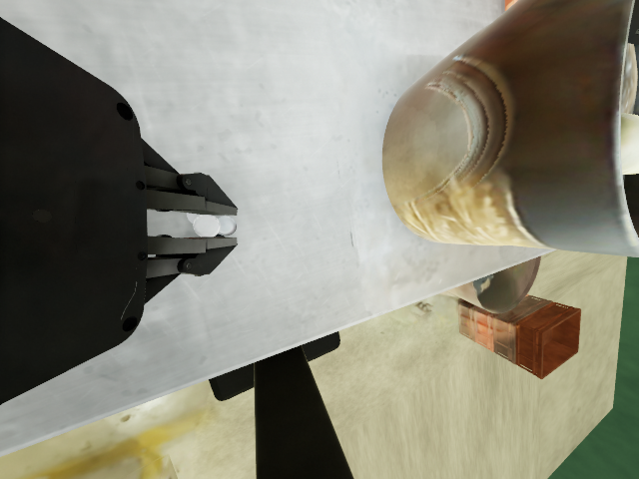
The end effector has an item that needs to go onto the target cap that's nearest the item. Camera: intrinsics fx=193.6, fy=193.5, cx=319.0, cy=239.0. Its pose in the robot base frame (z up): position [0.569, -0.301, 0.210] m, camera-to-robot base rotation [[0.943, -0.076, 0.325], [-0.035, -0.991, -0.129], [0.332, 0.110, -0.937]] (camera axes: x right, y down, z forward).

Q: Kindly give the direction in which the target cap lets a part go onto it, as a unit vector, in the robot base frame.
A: [0.00, 0.00, -1.00]
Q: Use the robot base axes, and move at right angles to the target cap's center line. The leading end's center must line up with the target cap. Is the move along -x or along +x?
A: +x
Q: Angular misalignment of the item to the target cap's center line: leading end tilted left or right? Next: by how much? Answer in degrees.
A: Can't tell exactly from this view: somewhere between 62 degrees left and 11 degrees right. A closer look or another angle would help.
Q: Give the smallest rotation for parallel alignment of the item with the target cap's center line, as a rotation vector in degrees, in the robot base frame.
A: [1, -4, 0]
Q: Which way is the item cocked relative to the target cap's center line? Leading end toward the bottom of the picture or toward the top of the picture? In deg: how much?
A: Unclear from this view: probably between 31 degrees up and 49 degrees down. A closer look or another angle would help.
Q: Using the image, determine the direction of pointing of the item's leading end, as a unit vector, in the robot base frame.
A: [-0.07, -0.01, -1.00]
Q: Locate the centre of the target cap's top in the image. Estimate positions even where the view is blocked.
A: (225, 226)
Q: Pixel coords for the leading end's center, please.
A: (207, 226)
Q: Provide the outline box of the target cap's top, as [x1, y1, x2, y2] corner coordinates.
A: [214, 216, 236, 235]
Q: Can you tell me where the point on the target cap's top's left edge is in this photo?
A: (214, 226)
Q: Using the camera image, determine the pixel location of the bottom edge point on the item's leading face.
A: (208, 237)
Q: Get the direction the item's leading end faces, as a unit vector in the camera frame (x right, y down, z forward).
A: [-0.40, -0.09, 0.91]
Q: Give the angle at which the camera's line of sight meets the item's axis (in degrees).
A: 7 degrees
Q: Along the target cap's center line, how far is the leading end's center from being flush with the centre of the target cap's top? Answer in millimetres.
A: Can't tell exactly from nearly end-on: probably 8 to 30 mm. A look from the side would settle it.
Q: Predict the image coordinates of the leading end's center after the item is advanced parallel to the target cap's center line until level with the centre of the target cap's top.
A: (213, 224)
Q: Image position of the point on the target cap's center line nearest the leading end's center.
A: (221, 227)
